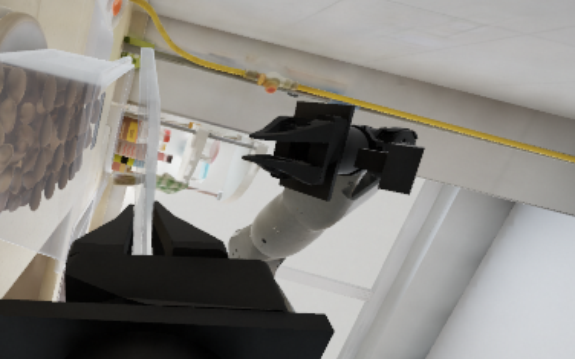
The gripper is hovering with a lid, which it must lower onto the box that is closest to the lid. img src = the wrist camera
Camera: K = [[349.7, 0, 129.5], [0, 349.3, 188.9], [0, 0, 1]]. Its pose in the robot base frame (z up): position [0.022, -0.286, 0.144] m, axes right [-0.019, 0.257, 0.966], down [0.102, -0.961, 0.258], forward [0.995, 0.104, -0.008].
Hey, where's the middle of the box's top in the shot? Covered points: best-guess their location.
(106, 149)
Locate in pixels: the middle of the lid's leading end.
(136, 155)
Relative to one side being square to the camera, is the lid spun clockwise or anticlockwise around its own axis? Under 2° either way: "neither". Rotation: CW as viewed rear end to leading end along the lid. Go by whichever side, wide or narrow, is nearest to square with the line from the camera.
Anticlockwise
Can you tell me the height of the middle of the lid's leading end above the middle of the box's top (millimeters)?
23.9
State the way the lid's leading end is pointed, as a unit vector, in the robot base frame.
[0.03, -0.22, -0.98]
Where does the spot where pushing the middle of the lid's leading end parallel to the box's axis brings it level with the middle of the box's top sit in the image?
(105, 146)
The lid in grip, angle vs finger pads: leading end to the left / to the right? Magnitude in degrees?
90° left
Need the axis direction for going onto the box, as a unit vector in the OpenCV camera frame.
[-0.97, -0.26, 0.01]
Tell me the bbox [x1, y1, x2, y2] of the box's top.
[66, 63, 135, 272]
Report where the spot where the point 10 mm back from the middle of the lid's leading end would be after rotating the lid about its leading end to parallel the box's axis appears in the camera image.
(149, 158)
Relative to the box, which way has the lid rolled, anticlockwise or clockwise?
Anticlockwise
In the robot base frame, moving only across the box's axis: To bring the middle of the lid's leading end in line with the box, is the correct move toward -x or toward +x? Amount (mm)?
Can't tell exactly from this view: somewhere between 7.0 mm +x and 30.0 mm +x. A closer look or another angle would help.
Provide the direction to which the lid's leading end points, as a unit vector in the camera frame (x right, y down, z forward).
[-1.00, -0.04, 0.02]
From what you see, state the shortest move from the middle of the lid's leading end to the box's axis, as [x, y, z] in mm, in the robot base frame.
[15.3, 1.2, 0.0]
